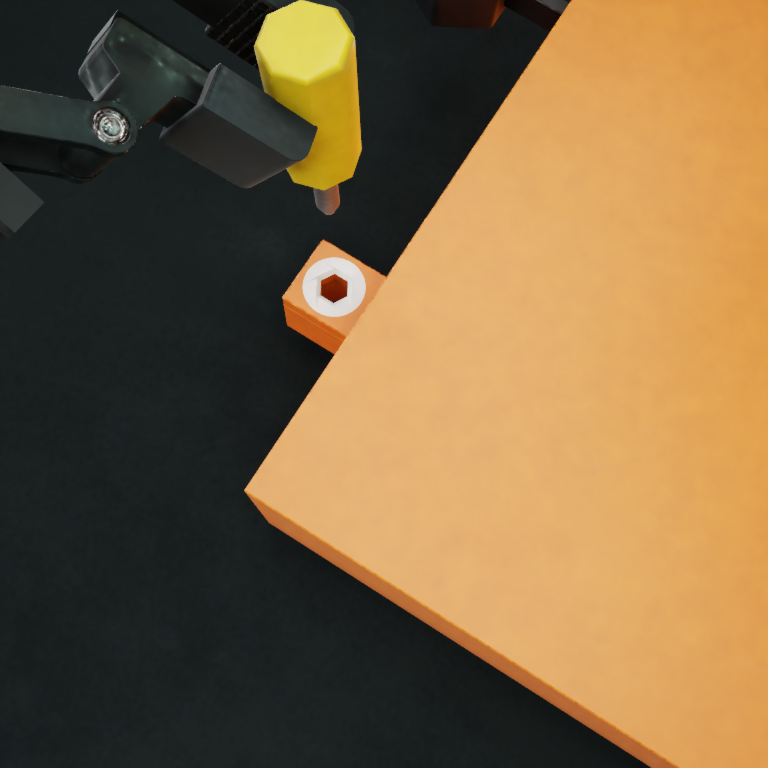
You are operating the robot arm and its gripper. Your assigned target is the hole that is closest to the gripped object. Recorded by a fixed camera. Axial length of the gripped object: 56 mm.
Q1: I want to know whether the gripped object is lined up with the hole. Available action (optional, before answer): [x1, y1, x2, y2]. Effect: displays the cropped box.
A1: [250, 40, 520, 310]
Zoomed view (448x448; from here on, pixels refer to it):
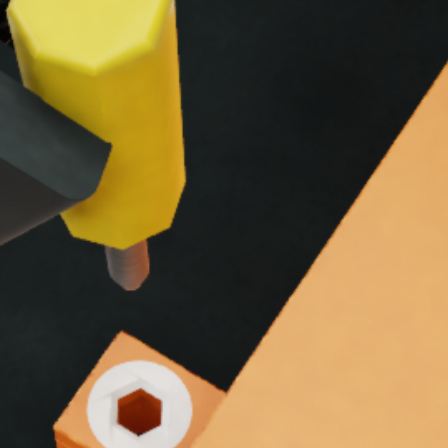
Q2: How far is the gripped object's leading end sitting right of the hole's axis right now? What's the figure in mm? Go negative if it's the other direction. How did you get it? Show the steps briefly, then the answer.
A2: Lower end at [131, 282], hole at [139, 409]
Gap along the axis ≈ 27.7 mm
Pushed straight in, it lands at [132, 366]
Its miss has a component of 6.5 px left
Scale that way ≈ 6.96 px/mm
Offset = 6.5 / 6.96 = 0.9 mm
Answer: -0.9
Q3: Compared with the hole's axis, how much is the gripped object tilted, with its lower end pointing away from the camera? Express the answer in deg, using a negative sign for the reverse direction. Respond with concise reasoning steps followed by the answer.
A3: If it were straight, the gripped object would be seen about 25° from end-on
It's seen about 27° from end-on
Its top leans 27 - 25 = 2° away from the camera, so its lower end points towards the camera
Answer: -2
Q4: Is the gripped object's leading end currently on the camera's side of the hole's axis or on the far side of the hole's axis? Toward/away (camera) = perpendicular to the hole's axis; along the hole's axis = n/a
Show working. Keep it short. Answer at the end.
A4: Lower end at [131, 282], hole at [139, 409]
Gap along the axis ≈ 27.7 mm
Pushed straight in, it lands at [132, 366]
Its miss has a component of 42.9 px away from the camera
Scale that way ≈ 6.53 px/mm
Offset = 42.9 / 6.53 = 6.6 mm
Answer: far side
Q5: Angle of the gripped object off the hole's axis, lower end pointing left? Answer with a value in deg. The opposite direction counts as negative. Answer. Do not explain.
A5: -3
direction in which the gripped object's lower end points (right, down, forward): [0.01, 0.27, 0.96]
